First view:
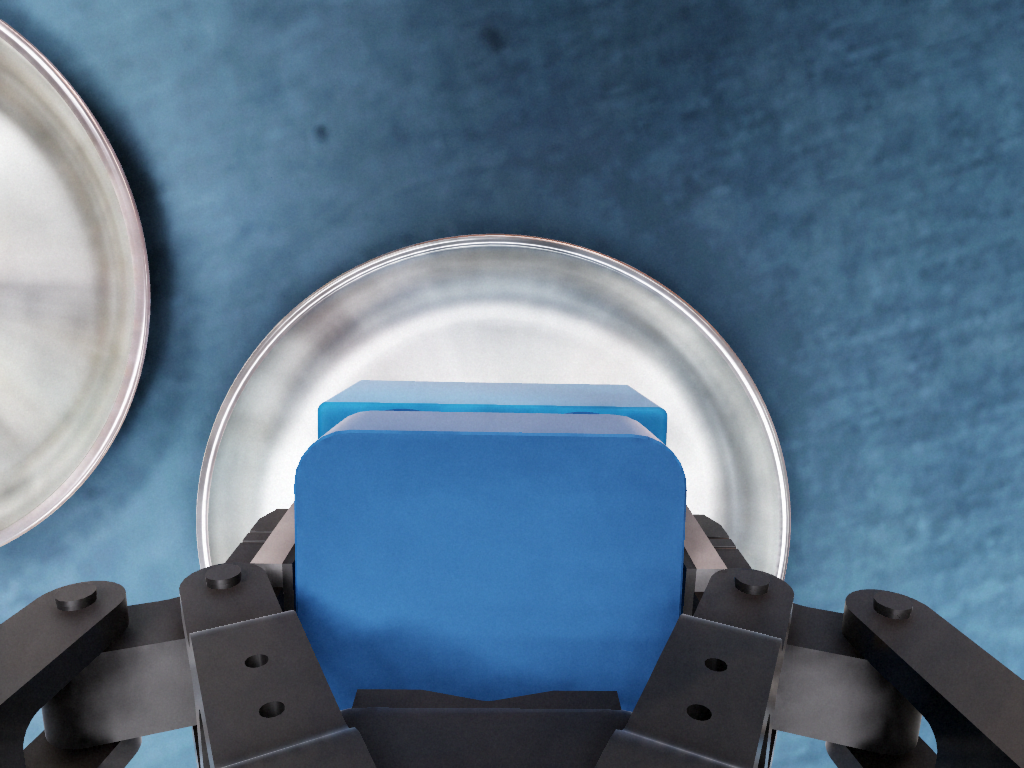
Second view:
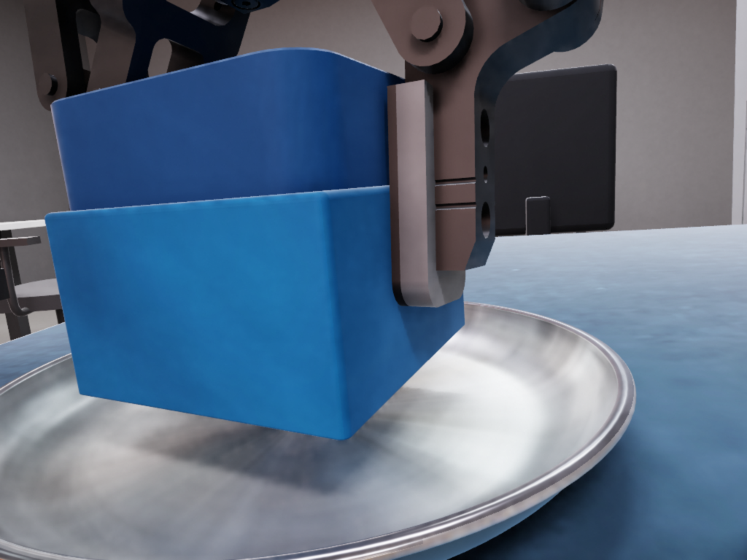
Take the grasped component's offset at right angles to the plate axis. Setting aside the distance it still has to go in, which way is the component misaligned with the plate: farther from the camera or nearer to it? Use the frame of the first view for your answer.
Nearer
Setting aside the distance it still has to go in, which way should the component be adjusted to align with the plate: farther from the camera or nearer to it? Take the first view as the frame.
Farther
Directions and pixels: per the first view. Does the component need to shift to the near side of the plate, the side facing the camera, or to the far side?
far
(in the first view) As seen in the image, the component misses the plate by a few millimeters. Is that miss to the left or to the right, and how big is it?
To the left, 1.1 mm
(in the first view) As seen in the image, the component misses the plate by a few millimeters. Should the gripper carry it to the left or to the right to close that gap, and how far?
To the right, 1.1 mm
